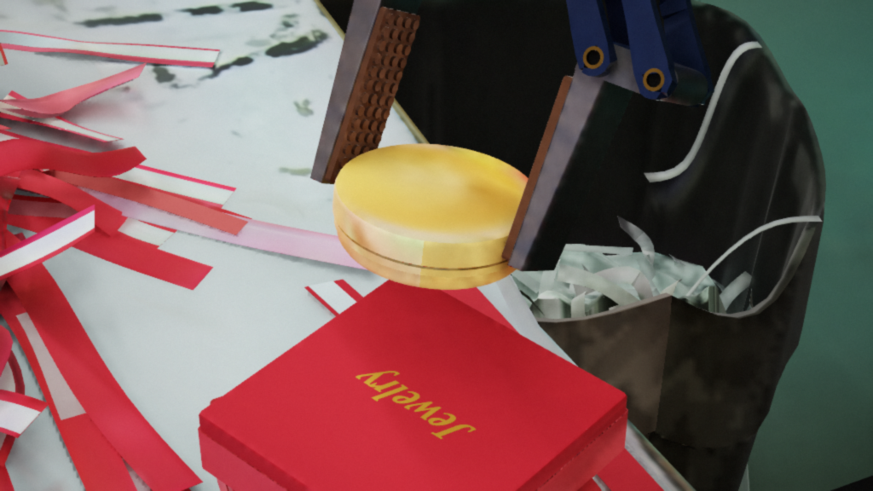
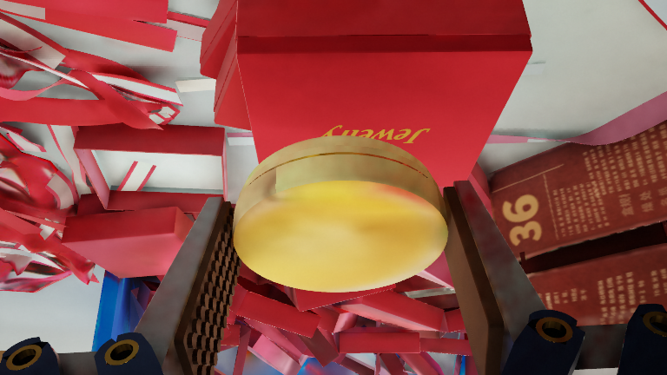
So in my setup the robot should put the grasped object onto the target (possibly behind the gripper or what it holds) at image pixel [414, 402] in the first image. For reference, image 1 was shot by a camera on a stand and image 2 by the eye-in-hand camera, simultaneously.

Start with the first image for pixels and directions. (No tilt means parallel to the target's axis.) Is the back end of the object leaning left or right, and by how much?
Right, 6°
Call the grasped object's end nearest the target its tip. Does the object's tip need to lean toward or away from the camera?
It needs to lean away from the camera.
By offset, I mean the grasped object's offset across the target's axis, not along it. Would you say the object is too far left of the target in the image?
No
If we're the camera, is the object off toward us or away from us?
away from us
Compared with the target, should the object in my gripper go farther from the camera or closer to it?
It should go closer to the camera.
